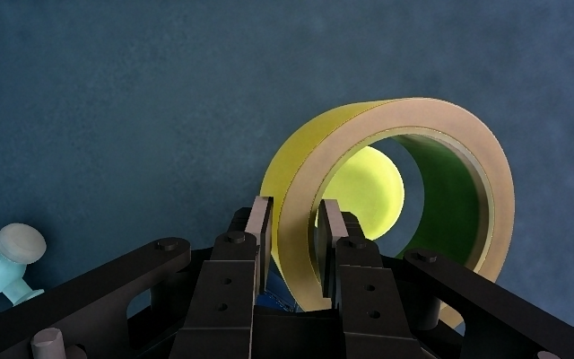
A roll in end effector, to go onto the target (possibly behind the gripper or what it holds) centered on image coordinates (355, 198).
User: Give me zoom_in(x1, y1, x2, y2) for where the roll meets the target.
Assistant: zoom_in(200, 19, 540, 359)
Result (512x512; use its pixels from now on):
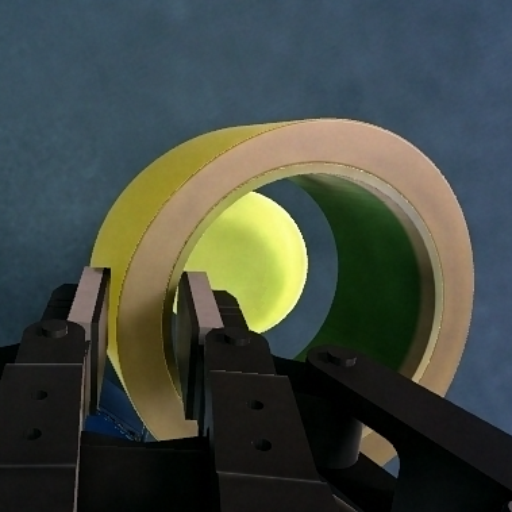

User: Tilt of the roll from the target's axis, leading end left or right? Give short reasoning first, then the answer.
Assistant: Leading end at (238, 276)
30 mm back along its center line: (277, 297)
If it were straight, that would be at (245, 287)
The difference has a component of 33.1 px right
At about 3.45 px/mm, that's 33.1 / 3.45 = 9.6 mm
Its back end leans asin(9.6 / 30) = 19° that way, so its leading end points left
Answer: left

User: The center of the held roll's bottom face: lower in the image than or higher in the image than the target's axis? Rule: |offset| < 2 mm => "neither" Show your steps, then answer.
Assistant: Leading end at (238, 276), target at (233, 270)
Gap along the axis ≈ 22.5 mm
Pushed straight on, it lands at (234, 270)
Its miss has a component of 0.4 px down in the image
Scale that way ≈ 2.6 px/mm
Offset = 0.4 / 2.6 = 0.2 mm
Answer: neither

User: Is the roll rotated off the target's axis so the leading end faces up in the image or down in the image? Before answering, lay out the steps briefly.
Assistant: Leading end at (238, 276)
30 mm back along its center line: (277, 297)
If it were straight, that would be at (245, 287)
The difference has a component of 10.9 px down in the image
At about 3.37 px/mm, that's 10.9 / 3.37 = 3.2 mm
Its back end leans asin(3.2 / 30) = 6° that way, so its leading end points up in the image
Answer: up

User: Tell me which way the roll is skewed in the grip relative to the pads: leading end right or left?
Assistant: left

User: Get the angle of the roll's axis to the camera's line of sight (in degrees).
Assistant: 25

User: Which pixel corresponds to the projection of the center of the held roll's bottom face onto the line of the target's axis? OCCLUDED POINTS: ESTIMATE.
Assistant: (237, 276)
